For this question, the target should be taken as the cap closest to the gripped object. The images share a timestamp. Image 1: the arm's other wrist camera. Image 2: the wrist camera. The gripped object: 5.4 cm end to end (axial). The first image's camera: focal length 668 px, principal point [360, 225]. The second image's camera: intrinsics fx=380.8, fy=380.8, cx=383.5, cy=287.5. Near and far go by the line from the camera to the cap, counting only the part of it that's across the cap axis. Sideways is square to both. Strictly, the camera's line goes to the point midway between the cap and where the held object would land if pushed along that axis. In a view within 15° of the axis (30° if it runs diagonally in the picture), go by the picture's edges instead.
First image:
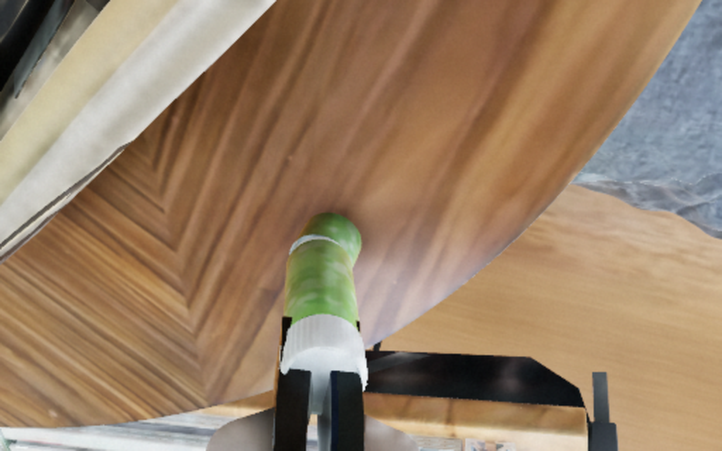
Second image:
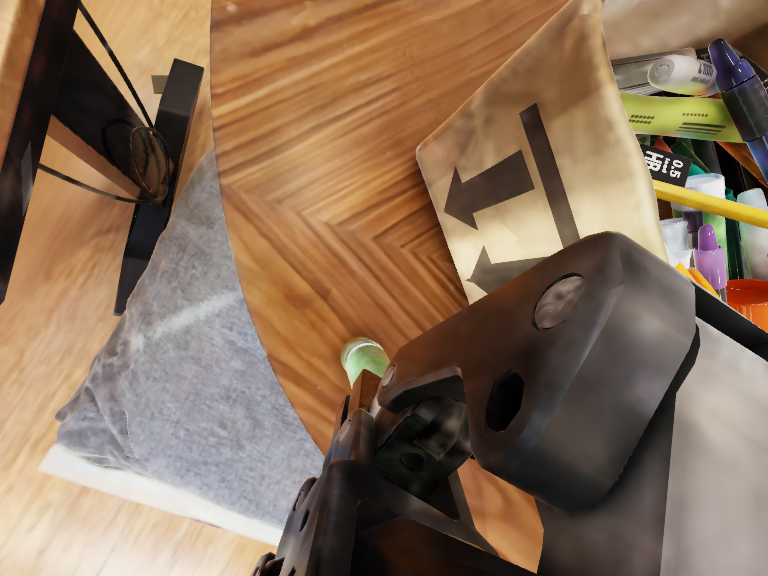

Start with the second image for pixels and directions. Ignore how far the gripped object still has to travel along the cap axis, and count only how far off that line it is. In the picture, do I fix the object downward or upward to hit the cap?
Fix it downward in the picture.
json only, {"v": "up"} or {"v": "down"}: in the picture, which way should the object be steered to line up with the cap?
{"v": "down"}
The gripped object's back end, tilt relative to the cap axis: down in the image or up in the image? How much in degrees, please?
down, 18°
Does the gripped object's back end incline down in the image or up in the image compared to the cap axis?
down
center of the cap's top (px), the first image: [324, 252]
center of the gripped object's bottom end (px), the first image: [318, 260]
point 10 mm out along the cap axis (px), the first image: [314, 272]
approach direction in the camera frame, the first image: [0.24, -0.50, 0.83]
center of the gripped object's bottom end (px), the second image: [365, 359]
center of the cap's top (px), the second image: [363, 359]
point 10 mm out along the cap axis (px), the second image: [368, 363]
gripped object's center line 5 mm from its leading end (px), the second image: [367, 364]
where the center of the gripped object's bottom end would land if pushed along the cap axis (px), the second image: [363, 357]
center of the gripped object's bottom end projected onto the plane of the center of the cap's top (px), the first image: [322, 254]
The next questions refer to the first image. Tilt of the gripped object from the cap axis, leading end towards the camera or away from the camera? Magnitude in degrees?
away, 13°
